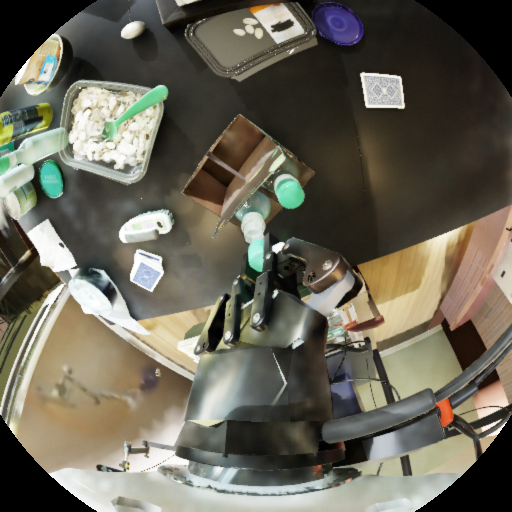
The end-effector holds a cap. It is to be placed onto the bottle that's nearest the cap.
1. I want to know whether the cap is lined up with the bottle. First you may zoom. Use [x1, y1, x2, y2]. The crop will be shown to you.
[210, 200, 310, 300]
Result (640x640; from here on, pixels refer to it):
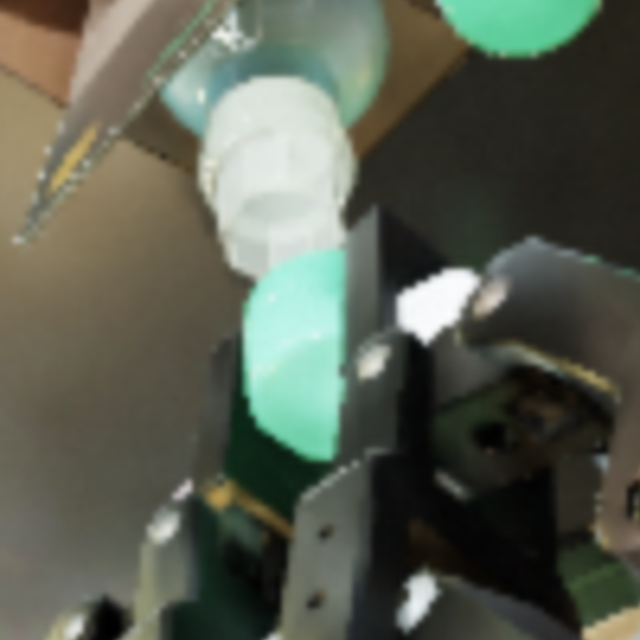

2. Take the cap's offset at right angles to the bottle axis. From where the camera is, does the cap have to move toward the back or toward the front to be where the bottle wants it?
front

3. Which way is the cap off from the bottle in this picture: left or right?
right

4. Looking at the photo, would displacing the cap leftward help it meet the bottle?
Yes

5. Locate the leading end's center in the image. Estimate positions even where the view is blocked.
(326, 316)

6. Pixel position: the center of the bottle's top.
(281, 233)

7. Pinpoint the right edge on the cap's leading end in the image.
(406, 309)

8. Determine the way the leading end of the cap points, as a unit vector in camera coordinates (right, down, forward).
[-0.05, -0.62, 0.78]

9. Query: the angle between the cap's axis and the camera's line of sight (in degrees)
36.7°

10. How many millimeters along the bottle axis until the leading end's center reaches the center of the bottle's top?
16 mm

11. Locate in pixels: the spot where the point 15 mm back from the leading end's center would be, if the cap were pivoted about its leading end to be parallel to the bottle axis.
(333, 379)

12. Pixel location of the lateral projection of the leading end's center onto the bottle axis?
(284, 290)

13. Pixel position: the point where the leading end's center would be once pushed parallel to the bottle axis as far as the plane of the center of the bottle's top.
(320, 258)
